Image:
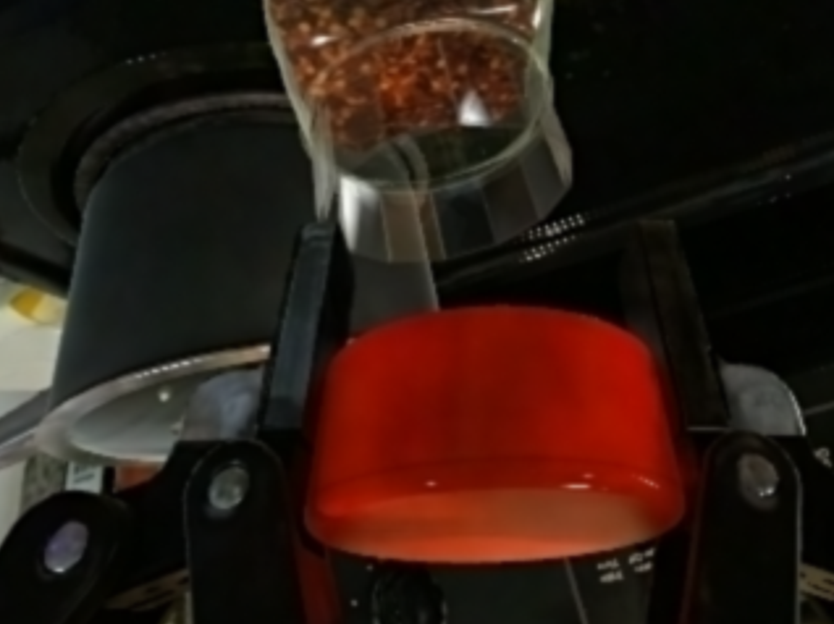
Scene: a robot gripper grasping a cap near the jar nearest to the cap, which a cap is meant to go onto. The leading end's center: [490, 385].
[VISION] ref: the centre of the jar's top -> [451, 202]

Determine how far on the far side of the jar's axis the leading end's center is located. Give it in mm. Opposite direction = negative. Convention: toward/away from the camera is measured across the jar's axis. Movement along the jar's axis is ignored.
8.3

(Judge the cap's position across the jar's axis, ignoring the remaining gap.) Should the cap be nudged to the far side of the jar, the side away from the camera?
No

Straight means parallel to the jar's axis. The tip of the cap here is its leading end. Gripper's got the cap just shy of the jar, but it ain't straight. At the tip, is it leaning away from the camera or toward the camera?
Away

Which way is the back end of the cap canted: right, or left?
It's canted left.

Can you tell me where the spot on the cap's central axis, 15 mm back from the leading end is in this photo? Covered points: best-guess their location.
[493, 479]

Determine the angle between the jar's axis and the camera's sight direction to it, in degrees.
59.5

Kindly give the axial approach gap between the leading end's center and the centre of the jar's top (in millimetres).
33.1

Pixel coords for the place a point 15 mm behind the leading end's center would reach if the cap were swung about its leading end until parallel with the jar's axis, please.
[512, 479]

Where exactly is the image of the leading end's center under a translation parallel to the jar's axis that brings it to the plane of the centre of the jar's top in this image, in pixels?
[452, 223]

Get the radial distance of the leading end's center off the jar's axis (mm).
8.3

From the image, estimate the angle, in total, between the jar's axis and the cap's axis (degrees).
14.9
